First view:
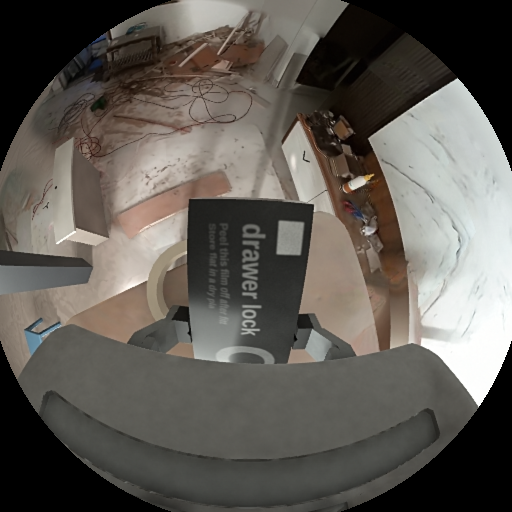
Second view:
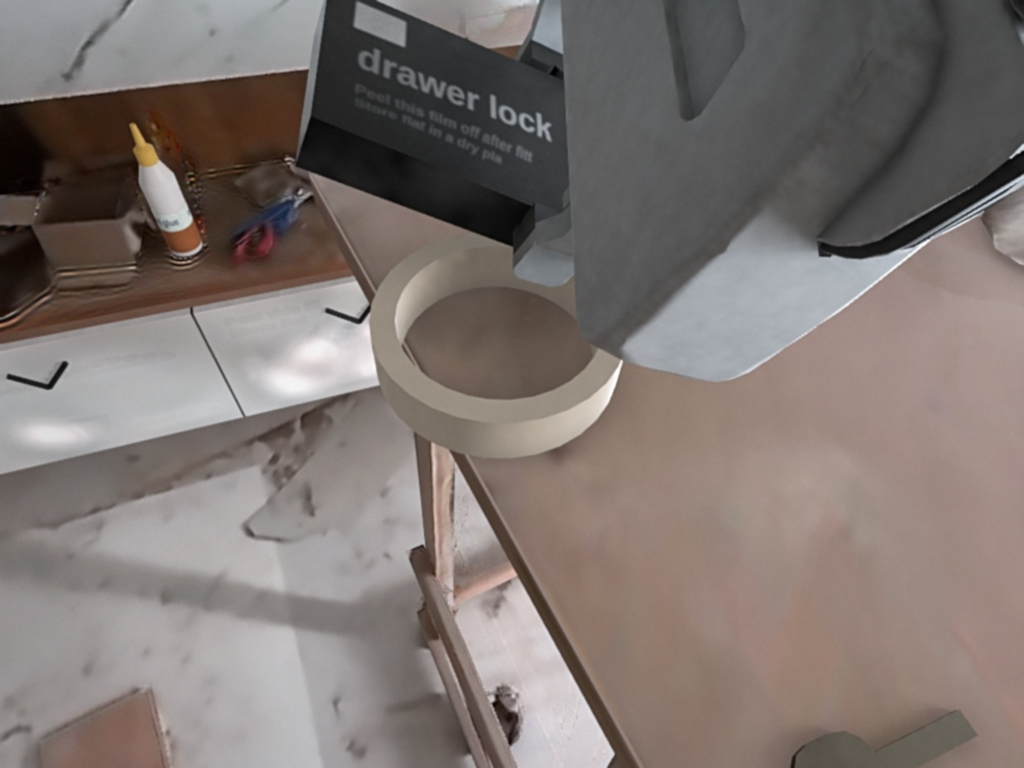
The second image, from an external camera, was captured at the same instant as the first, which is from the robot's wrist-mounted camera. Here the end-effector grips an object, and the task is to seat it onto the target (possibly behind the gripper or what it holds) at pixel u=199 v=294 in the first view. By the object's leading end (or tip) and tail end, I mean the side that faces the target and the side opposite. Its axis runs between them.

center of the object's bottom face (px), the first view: (240, 314)
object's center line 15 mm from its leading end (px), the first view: (239, 329)
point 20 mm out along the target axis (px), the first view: (198, 298)
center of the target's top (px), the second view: (499, 315)
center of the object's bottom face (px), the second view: (523, 184)
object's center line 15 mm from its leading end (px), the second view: (546, 155)
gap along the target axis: 35 mm
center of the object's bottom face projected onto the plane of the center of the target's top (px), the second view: (517, 261)
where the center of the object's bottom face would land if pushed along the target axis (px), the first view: (233, 304)
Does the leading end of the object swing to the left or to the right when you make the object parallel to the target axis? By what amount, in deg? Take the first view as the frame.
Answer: left, 11 degrees
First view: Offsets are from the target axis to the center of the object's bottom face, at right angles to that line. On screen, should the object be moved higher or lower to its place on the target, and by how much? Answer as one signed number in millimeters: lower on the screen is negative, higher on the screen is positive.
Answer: +9 mm
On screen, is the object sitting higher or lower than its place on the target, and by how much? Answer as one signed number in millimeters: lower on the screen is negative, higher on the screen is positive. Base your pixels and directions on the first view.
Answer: -9 mm
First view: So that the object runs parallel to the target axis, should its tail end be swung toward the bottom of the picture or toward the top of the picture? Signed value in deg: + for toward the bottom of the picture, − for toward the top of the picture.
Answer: -24
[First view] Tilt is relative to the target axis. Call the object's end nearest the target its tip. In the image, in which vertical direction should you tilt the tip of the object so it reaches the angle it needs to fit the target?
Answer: Down
